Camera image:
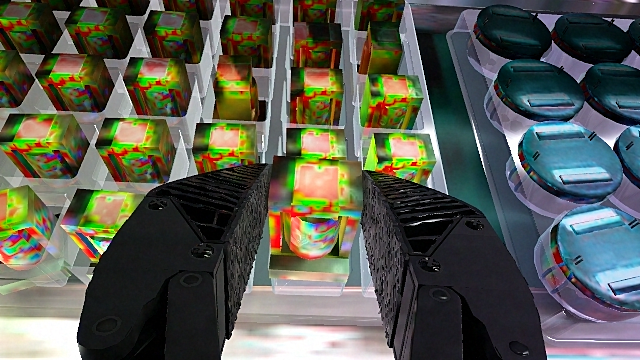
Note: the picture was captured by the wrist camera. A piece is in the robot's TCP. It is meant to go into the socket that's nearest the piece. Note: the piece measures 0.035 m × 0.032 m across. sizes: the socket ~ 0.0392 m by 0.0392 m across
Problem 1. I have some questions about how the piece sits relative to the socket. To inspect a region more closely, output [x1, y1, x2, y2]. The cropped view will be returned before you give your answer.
[180, 110, 430, 360]
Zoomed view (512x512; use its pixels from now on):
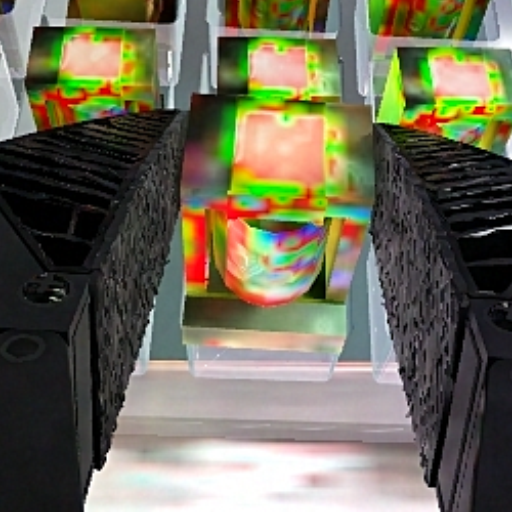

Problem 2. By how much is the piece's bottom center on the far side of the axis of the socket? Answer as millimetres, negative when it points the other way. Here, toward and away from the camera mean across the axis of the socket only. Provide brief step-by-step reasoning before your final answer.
Bottom at (264, 281), socket at (268, 260)
Gap along the axis ≈ 18.5 mm
Pushed straight in, it lands at (260, 316)
Its miss has a component of 56.4 px to the near side
Scale that way ≈ 3.78 px/mm
Offset = 56.4 / 3.78 = 14.9 mm
Final answer: -14.9

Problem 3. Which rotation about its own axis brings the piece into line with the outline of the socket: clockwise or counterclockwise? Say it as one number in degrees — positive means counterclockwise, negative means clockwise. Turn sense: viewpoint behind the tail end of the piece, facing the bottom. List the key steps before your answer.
Across its bottom, its midline runs from (205, 277) to (323, 285)
Matched to the socket, that would run from (205, 279) to (323, 283)
So it's rolled about 1° clockwise
Final answer: +1

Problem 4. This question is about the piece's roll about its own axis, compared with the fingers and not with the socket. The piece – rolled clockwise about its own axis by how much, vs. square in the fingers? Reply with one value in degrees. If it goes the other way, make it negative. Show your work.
Across its bottom, its midline runs from (205, 277) to (323, 285)
Square in the fingers, that would run from (205, 277) to (323, 285)
So it's rolled about 0°
Final answer: 0
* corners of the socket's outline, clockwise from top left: (192, 187), (347, 194), (352, 341), (179, 335)
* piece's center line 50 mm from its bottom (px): (279, 151)
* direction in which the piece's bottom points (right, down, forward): [-0.07, 0.58, 0.81]
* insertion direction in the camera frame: [-0.07, 0.58, 0.81]
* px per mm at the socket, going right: 4.1
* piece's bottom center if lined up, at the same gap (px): (272, 222)
